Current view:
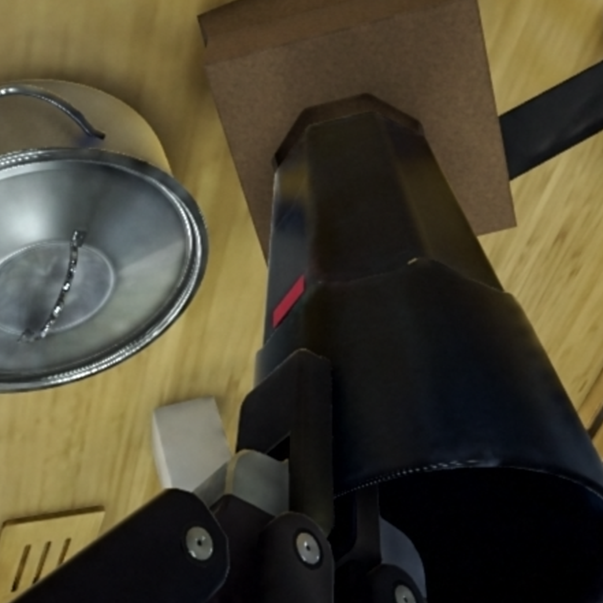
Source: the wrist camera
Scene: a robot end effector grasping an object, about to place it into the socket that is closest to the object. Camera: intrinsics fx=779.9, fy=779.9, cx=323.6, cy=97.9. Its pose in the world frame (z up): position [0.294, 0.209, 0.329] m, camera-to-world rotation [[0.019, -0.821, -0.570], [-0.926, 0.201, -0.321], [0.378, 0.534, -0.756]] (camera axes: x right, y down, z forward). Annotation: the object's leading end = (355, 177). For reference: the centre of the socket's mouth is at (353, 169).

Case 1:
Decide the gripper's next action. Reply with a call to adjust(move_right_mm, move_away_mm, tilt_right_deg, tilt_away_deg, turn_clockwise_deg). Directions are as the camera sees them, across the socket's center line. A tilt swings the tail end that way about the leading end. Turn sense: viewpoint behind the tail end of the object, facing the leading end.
adjust(-0.3, 11.3, 1, -10, 0)

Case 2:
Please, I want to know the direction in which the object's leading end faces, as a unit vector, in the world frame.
[-0.07, -0.29, -0.95]

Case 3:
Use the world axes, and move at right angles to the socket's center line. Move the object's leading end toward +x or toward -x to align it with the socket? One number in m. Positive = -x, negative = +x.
0.0107

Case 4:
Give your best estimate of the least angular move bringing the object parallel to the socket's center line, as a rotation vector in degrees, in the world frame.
[-1, 9, -3]

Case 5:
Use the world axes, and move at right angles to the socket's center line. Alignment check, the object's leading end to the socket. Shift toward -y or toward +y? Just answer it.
-y
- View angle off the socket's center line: 27°
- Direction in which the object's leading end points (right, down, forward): [-0.09, -0.51, 0.85]
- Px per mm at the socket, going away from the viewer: 2.4
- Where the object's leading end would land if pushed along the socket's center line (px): (347, 142)
